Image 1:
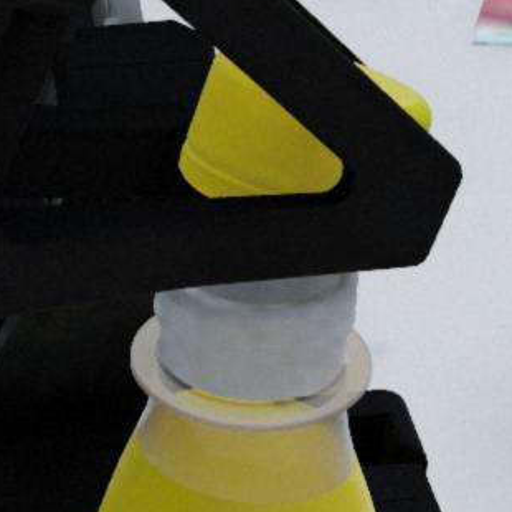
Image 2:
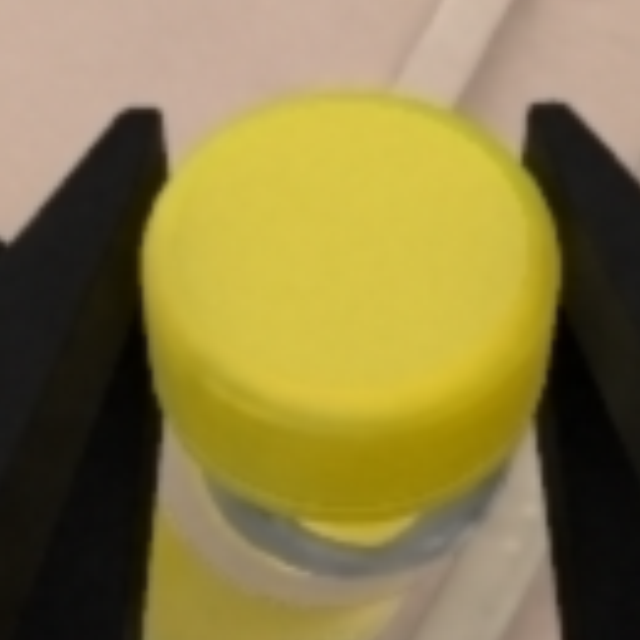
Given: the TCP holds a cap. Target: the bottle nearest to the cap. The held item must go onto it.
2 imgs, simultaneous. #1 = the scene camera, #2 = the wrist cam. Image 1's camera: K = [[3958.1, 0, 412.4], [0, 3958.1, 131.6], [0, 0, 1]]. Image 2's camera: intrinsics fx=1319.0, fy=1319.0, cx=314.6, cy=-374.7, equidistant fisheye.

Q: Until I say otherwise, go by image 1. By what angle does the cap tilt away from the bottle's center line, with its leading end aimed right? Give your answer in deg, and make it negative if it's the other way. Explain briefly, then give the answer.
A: Leading end at (290, 200)
10 mm back along its center line: (311, 130)
If it were straight, that would be at (294, 135)
The difference has a component of 16.3 px right
At about 7.62 px/mm, that's 16.3 / 7.62 = 2.1 mm
Its back end leans asin(2.1 / 10) = 12° that way, so its leading end points left
Answer: -12
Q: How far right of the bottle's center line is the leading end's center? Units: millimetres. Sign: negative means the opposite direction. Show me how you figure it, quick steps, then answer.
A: Leading end at (290, 200), bottle at (258, 258)
Gap along the axis ≈ 6.5 mm
Pushed straight on, it lands at (287, 243)
Its miss has a component of 27.9 px right
Scale that way ≈ 7.55 px/mm
Offset = 27.9 / 7.55 = 3.7 mm
Answer: +3.7
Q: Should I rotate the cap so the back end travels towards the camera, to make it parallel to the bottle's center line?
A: Yes
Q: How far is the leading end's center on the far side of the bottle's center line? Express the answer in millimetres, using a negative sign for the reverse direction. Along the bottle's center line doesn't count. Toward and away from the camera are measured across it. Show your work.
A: Image 1: leading end at (290, 200), bottle at (258, 258)
Image 2: leading end at (348, 354), bottle at (370, 422)
Let g be the gap along the axis, d the offset away from image 1's camera, and s the offset to the right in image 1
s ≈ 3.7 mm
In image 1 it looks 7.9 mm out along the axis: 0.85 g + 0.52 d = 7.9
In image 2 it looks 1.6 mm out along the axis: 0.29 g - 0.66 d + 0.7 s = 1.6
Solving: g = 6.6 mm, d = 4.4 mm
Answer: +4.4
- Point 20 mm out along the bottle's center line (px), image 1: (266, 126)
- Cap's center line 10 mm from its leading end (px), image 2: (350, 293)
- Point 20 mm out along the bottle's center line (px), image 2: (440, 379)
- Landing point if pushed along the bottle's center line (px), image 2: (330, 369)
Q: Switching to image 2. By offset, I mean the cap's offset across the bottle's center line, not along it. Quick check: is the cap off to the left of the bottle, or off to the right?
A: It's off to the left.
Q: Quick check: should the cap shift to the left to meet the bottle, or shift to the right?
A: It should shift to the right.
